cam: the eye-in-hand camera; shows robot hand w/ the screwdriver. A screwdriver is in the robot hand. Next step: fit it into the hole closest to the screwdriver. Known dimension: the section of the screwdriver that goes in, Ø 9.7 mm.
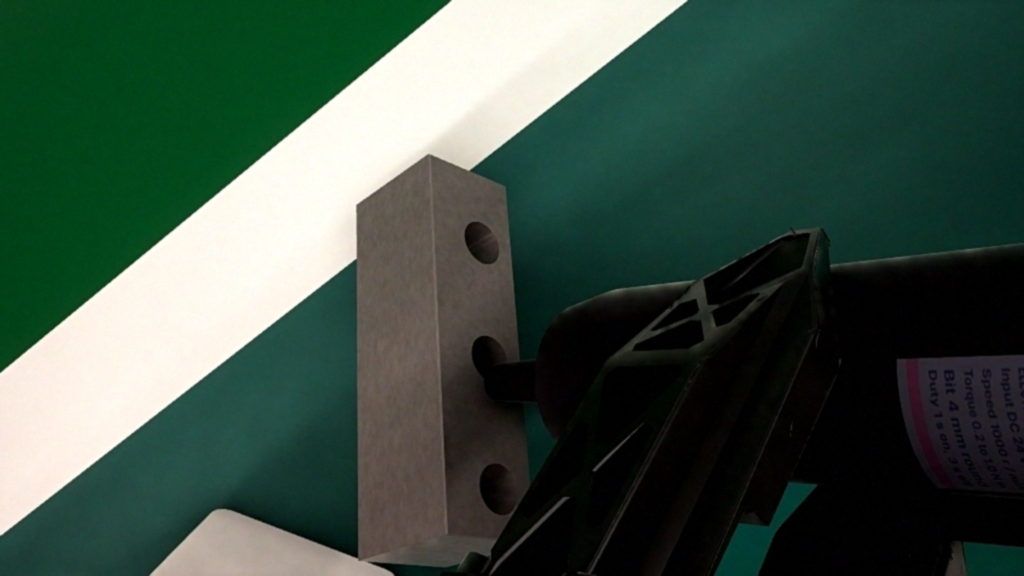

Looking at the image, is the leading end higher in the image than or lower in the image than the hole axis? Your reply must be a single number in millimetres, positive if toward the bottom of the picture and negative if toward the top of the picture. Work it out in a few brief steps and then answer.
Leading end at [497, 382], hole at [490, 358]
Gap along the axis ≈ 1.4 mm
Pushed straight in, it lands at [493, 383]
Its miss has a component of 24.2 px toward the bottom of the picture
Scale that way ≈ 4.61 px/mm
Offset = 24.2 / 4.61 = 5.2 mm
Final answer: +5.2
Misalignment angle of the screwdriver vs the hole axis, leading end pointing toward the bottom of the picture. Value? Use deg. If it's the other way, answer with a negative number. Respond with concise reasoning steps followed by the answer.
Leading end at [497, 382]
50 mm back along its center line: [685, 378]
If it were straight, that would be at [682, 301]
The difference has a component of 70.0 px toward the bottom of the picture
At about 5.59 px/mm, that's 70.0 / 5.59 = 12.5 mm
Its rear end leans asin(12.5 / 50) = 14° that way, so its leading end points toward the top of the picture
Final answer: -14
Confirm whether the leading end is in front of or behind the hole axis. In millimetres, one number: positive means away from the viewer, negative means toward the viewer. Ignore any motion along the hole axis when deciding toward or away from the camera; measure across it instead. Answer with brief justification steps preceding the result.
Leading end at [497, 382], hole at [490, 358]
Gap along the axis ≈ 1.4 mm
Pushed straight in, it lands at [493, 383]
Its miss has a component of 7.1 px toward the viewer
Scale that way ≈ 3.13 px/mm
Offset = 7.1 / 3.13 = 2.3 mm
Final answer: -2.3
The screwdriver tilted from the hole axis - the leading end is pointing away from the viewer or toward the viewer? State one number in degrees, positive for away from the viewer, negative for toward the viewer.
+8
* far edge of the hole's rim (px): [504, 352]
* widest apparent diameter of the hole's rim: 49 px
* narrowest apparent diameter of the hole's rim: 33 px
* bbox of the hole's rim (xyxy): [471, 335, 507, 382]
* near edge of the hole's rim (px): [474, 365]
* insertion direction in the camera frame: [-0.68, 0.36, 0.64]
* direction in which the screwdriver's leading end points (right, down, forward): [-0.68, 0.09, 0.73]
